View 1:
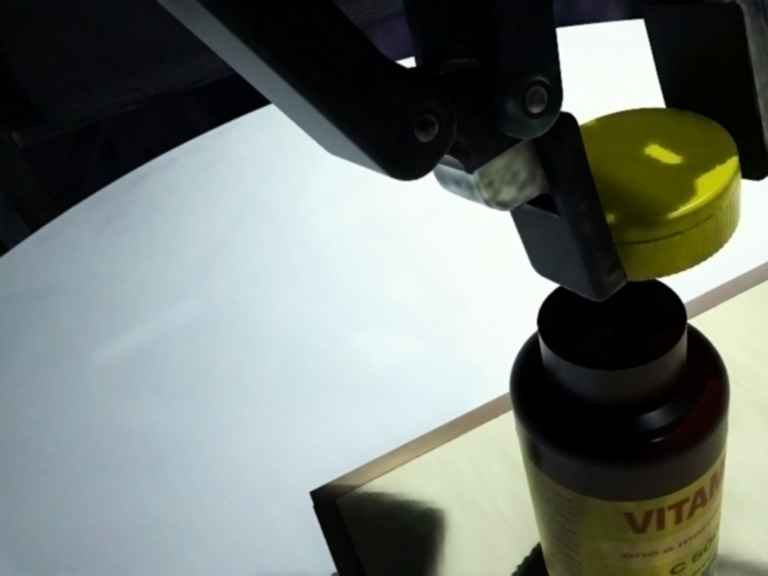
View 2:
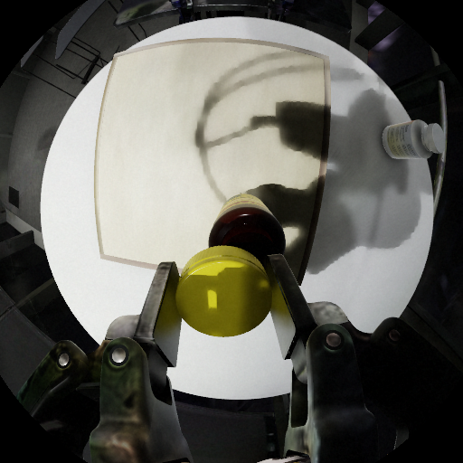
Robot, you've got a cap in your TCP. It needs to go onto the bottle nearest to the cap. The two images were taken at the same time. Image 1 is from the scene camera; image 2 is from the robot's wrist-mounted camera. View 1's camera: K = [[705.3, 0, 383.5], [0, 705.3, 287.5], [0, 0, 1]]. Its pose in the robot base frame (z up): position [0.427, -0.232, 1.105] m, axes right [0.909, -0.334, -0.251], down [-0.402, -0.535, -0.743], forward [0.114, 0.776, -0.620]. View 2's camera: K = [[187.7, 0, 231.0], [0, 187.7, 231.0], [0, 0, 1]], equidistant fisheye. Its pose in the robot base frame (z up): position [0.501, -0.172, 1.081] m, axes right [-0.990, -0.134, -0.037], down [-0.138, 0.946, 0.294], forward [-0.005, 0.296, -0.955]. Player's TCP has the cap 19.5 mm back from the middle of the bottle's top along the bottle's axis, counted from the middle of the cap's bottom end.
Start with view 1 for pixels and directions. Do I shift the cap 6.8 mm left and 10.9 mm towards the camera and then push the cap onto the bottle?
No. Tilt the cap's tail end 3° right and 4° away from the camera, pivoting on its leading end. Then make that move, and push it straight on.
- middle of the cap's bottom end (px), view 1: [636, 215]
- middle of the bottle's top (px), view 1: [609, 316]
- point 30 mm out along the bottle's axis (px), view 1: [601, 208]
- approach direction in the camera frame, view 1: [0.25, 0.74, 0.62]
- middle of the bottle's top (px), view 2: [248, 260]
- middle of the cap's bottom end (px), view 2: [223, 286]
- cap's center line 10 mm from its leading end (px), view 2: [224, 299]
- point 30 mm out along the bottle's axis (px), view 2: [252, 293]
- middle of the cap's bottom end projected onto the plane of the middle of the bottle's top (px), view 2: [226, 266]
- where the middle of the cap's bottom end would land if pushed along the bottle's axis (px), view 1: [639, 283]
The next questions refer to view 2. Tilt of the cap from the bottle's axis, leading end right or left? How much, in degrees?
left, 5°
